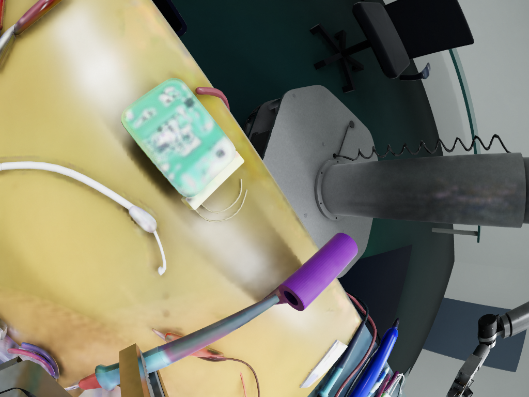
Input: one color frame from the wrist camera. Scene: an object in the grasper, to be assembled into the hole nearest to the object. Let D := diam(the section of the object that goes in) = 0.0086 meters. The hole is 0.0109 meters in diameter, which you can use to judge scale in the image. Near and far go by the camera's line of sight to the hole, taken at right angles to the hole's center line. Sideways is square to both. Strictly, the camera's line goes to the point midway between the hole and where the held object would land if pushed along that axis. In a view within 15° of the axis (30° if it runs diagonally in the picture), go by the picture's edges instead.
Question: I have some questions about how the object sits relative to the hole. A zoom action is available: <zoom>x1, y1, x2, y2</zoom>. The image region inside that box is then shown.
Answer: <zoom>230, 260, 330, 360</zoom>
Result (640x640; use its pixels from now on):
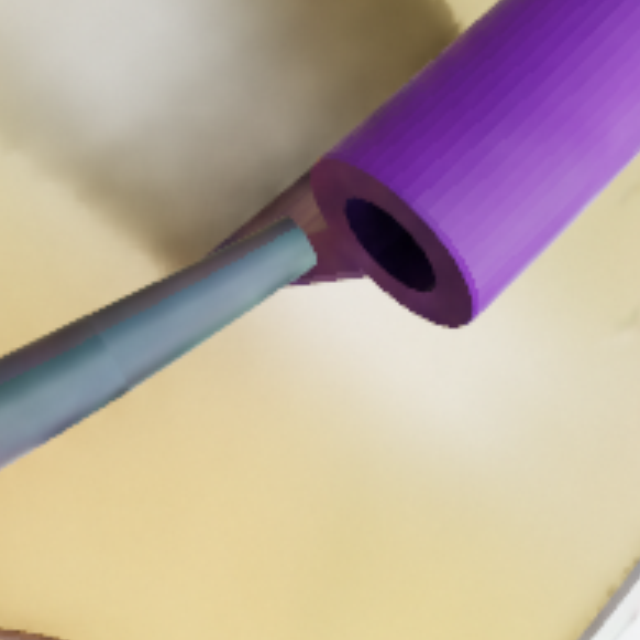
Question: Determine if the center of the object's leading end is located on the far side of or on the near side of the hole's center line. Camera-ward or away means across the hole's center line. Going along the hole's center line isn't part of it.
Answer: Far side
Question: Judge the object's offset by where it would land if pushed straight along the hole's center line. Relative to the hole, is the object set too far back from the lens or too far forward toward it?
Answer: Too far back from the lens, 5 mm.
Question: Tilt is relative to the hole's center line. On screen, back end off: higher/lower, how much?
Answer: Higher, 9.3°
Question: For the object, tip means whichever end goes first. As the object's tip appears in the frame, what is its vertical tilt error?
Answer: Tip tilted down
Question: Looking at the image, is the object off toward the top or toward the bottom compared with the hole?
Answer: It's off toward the top of the image.
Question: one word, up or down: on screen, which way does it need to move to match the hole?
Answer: down
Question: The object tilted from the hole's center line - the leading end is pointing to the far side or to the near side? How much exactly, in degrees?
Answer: 5.7 deg to the near side
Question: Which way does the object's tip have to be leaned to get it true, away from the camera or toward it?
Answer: Away
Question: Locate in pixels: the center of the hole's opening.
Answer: (389, 245)
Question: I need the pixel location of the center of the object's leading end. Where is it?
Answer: (301, 240)
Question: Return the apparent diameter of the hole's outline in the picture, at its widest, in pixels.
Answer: 123
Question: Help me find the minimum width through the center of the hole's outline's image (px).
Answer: 44
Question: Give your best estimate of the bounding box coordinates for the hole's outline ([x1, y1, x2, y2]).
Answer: [344, 196, 436, 292]
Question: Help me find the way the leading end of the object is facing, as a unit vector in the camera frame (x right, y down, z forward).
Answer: [0.85, -0.39, 0.36]
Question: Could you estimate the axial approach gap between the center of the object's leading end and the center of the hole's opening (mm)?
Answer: 4
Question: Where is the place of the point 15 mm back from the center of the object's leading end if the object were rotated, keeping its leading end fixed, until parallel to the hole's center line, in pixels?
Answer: (174, 345)
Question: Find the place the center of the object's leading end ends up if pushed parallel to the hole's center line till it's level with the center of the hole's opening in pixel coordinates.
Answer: (333, 212)
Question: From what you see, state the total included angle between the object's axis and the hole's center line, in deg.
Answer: 10.9
